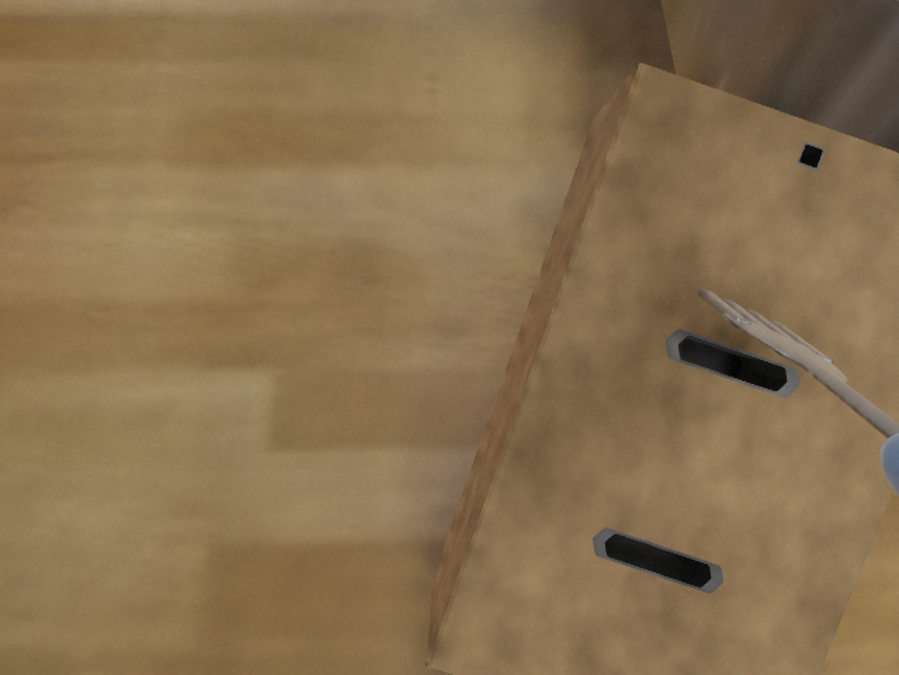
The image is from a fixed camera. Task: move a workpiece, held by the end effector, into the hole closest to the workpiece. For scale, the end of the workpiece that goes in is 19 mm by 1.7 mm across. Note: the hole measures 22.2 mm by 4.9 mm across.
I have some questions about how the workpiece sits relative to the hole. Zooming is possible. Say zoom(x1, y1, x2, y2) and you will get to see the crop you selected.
zoom(549, 190, 899, 540)
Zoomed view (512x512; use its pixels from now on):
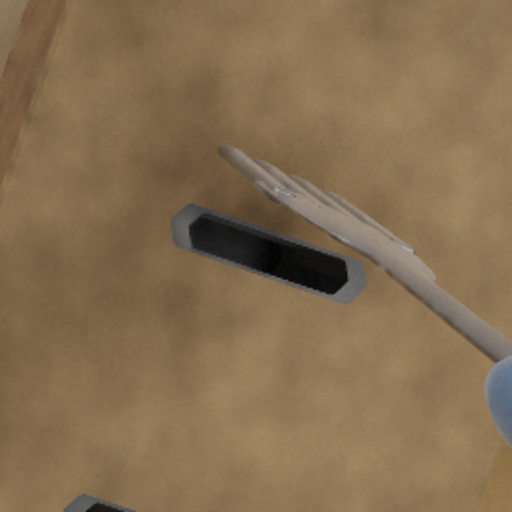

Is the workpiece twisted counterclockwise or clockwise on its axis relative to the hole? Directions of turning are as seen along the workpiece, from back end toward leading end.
clockwise

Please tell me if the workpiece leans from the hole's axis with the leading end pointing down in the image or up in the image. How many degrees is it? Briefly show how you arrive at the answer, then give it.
Leading end at [278, 174]
30 mm back along its center line: [386, 260]
If it were straight, that would be at [411, 186]
The difference has a component of 77.6 px down in the image
At about 10.43 px/mm, that's 77.6 / 10.43 = 7.4 mm
Its back end leans asin(7.4 / 30) = 14° that way, so its leading end points up in the image
So: 14° up

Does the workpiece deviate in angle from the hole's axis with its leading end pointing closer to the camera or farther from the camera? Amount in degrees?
0°

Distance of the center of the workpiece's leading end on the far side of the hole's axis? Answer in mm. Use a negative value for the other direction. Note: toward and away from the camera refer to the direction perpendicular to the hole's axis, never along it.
-2.2

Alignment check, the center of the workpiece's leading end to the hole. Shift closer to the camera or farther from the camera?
farther

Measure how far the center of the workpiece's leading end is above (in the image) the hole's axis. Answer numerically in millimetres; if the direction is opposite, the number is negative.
10.2

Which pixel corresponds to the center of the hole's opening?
[268, 254]

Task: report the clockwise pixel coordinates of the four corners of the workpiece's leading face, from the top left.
[220, 140], [342, 196], [335, 207], [214, 152]

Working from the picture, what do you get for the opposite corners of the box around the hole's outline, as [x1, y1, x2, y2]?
[188, 215, 347, 292]

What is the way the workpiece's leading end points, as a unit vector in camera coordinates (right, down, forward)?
[0.06, -0.32, 0.95]

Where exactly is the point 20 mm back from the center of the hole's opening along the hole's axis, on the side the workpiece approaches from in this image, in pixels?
[343, 276]

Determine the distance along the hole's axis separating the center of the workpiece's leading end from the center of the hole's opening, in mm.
2.9

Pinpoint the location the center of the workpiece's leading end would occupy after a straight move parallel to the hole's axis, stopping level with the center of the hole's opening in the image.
[269, 173]
